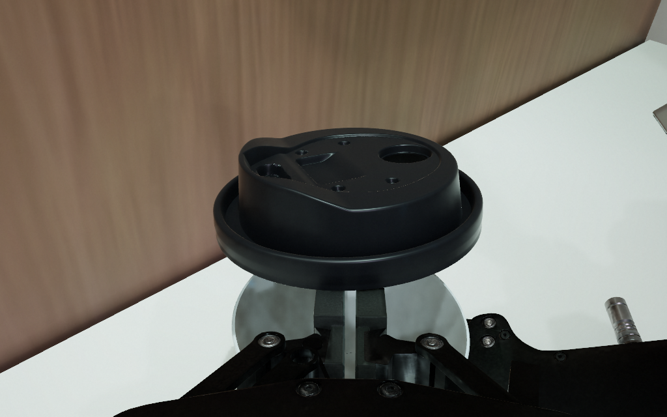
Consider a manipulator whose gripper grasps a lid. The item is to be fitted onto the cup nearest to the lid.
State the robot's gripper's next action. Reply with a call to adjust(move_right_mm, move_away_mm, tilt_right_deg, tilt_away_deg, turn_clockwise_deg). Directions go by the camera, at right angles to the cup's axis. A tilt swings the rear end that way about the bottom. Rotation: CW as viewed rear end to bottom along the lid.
adjust(5.5, -9.7, 7, -10, 0)
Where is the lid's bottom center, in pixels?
(347, 216)
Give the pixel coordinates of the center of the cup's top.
(351, 317)
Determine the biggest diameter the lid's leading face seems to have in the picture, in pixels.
265 px
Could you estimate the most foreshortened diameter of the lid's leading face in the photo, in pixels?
123 px
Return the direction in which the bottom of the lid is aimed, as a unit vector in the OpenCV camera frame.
[0.04, 0.90, 0.44]
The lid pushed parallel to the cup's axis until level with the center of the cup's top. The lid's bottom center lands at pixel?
(339, 296)
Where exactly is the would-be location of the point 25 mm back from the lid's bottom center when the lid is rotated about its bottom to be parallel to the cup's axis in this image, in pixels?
(354, 154)
